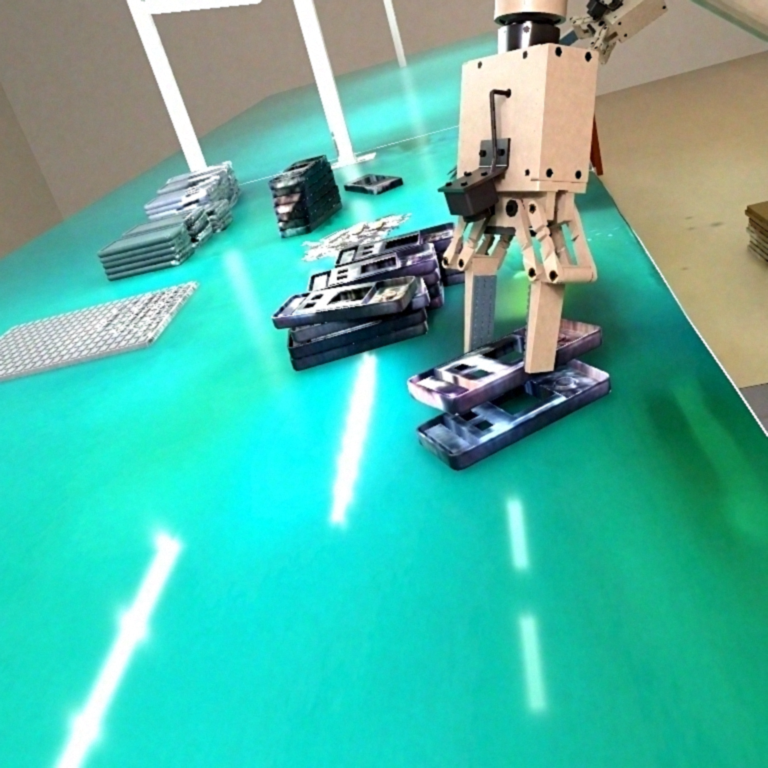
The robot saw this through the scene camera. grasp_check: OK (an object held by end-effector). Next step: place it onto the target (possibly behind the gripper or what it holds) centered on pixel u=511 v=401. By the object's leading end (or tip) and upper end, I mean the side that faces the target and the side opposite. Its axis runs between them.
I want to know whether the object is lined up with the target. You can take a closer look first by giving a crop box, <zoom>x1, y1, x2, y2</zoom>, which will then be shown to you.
<zoom>330, 140, 700, 510</zoom>
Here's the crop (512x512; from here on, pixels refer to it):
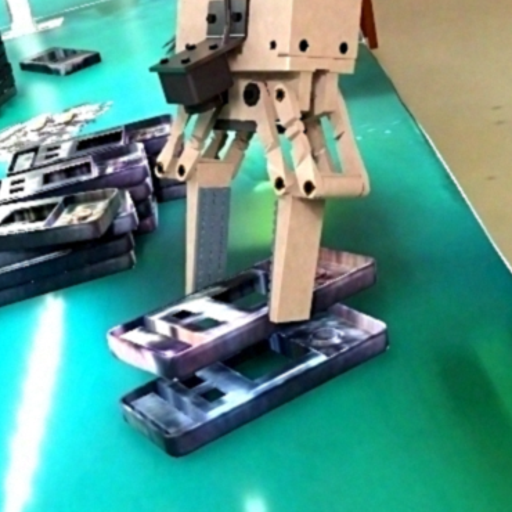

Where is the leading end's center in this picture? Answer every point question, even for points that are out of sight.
(246, 318)

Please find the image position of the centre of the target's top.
(251, 362)

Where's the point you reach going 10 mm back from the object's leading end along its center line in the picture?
(242, 299)

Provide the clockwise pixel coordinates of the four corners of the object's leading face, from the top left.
(106, 355), (305, 264), (383, 281), (174, 383)

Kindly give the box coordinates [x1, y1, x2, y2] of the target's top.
[112, 295, 393, 441]

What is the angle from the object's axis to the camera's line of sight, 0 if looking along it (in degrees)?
68.0°

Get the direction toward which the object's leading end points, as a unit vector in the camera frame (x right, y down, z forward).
[0.22, 0.91, 0.36]

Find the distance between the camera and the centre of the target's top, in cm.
53.7 cm

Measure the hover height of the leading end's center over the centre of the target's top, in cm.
2.3 cm

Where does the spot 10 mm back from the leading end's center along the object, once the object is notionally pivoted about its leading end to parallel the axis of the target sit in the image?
(242, 300)

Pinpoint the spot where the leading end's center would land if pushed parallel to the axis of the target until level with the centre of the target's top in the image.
(255, 359)

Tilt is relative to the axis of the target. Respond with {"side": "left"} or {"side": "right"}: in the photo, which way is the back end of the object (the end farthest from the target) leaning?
{"side": "right"}

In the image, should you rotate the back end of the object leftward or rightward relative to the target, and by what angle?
Leftward, 2.3°

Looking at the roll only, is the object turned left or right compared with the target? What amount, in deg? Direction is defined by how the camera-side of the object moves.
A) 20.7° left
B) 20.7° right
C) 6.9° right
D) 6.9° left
C

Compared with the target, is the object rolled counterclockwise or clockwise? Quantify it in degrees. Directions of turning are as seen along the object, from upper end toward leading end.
Counterclockwise, 6.9°

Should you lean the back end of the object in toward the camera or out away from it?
toward

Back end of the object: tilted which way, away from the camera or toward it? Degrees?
Away from the camera, 4.4°

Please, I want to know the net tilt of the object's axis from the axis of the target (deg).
5.0°
